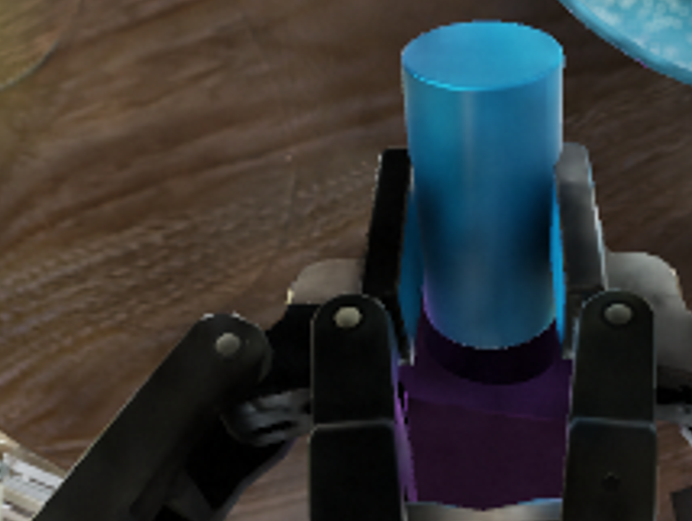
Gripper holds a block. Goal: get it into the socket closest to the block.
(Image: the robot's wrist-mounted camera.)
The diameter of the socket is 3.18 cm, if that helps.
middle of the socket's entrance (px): (490, 338)
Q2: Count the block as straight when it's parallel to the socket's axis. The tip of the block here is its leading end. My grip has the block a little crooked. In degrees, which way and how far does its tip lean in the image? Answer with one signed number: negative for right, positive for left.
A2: -9°
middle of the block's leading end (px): (492, 303)
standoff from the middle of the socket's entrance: 16 mm
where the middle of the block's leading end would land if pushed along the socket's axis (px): (483, 356)
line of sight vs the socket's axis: 50°
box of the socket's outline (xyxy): [422, 297, 557, 384]
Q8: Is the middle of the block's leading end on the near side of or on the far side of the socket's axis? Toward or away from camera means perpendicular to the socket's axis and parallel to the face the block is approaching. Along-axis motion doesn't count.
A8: near side
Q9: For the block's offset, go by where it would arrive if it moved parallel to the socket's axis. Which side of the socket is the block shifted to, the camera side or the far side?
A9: The camera side, 7 mm.
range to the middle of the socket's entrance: 19.4 cm
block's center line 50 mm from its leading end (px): (483, 99)
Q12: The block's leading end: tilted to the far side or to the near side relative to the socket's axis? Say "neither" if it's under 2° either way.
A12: far side
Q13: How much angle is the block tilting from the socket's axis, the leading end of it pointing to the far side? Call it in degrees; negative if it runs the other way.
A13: 5
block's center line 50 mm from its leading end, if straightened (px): (526, 93)
